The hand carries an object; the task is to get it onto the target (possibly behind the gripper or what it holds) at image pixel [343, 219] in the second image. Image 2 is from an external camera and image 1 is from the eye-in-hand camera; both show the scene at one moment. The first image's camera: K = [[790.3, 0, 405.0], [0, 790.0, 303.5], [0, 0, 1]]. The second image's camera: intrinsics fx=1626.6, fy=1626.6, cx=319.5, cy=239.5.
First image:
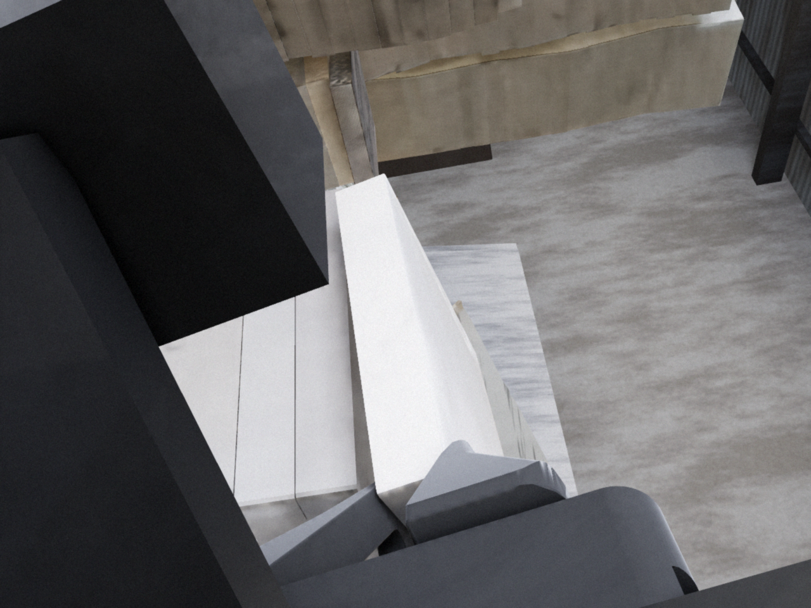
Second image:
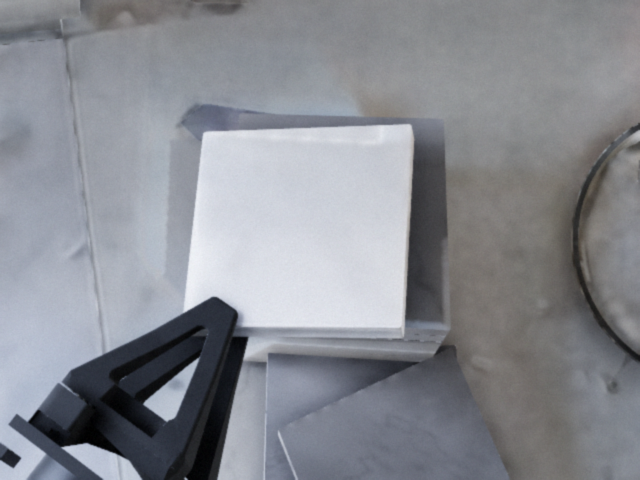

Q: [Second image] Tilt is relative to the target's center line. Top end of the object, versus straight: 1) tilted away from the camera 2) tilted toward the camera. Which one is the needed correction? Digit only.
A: 2
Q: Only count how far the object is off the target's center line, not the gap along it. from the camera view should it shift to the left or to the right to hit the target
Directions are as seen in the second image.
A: to the right
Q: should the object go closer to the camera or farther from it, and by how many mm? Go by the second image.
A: farther from the camera, 14.9 mm
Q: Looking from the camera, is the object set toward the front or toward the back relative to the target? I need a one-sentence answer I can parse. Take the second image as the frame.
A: It is set toward the front.
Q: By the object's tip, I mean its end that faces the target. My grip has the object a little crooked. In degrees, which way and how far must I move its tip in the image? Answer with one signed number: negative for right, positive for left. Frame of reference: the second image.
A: 11°
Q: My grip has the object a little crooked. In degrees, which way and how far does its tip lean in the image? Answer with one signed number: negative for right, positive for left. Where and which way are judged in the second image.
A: -11°
